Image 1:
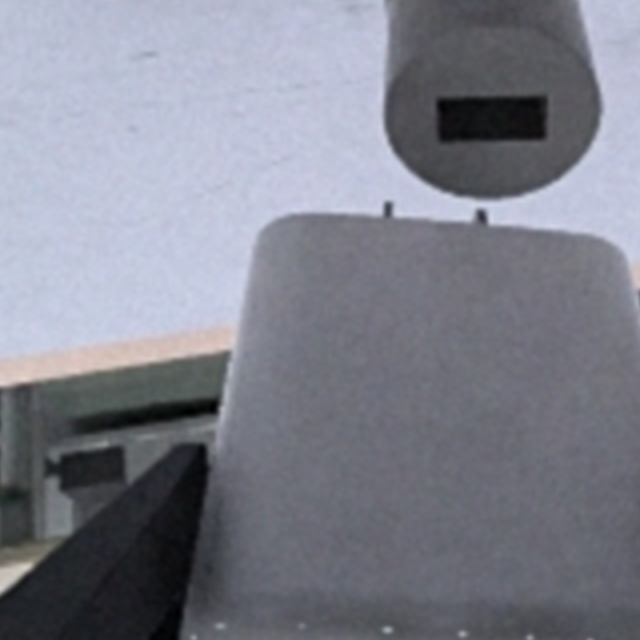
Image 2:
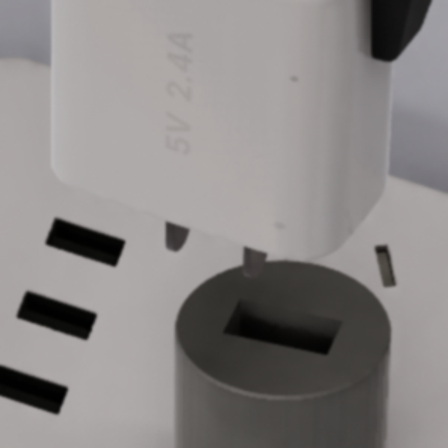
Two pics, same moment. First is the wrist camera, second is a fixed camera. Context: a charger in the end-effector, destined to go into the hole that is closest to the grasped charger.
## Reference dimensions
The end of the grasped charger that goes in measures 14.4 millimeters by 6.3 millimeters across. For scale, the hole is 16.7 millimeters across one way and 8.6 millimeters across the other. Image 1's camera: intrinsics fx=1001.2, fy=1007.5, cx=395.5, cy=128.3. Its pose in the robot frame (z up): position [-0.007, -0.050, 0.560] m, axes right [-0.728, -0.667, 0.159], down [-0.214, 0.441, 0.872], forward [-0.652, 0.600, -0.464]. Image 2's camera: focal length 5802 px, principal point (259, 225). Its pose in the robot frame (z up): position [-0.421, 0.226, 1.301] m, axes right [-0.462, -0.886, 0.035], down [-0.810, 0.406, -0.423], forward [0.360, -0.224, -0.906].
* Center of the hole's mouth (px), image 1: (492, 119)
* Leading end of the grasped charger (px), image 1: (432, 212)
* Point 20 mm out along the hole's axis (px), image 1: (499, 209)
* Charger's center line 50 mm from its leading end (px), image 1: (441, 540)
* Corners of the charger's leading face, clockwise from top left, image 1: (384, 194), (485, 202), (480, 229), (381, 222)
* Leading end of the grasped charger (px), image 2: (216, 260)
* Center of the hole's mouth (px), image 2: (283, 327)
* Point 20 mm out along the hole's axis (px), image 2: (285, 225)
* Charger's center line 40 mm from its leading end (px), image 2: (221, 49)
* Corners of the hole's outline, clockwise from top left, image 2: (239, 299), (343, 321), (326, 355), (222, 332)
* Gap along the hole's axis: 14.7 mm
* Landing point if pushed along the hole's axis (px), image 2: (215, 334)
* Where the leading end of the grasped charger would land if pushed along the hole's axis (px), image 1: (432, 147)

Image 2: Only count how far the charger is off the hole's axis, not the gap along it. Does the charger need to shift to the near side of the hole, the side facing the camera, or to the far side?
far

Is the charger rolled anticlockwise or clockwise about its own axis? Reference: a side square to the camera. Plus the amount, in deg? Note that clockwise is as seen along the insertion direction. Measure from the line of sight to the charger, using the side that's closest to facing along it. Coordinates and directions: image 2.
Clockwise, 25.7°

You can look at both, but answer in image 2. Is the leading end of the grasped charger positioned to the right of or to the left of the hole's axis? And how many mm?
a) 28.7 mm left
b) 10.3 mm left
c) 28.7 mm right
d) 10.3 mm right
b

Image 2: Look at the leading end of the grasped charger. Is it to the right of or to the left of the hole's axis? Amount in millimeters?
Left, 10.3 mm

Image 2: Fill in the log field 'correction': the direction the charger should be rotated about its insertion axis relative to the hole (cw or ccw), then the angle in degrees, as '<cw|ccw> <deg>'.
ccw 8.5

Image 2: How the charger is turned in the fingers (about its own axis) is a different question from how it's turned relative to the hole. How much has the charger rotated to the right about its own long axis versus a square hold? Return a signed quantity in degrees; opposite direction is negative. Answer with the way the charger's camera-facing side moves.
-7.6

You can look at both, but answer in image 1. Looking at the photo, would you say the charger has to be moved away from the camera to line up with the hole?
No

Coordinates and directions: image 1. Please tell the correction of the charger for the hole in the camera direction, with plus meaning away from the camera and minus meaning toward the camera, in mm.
-4.9 mm
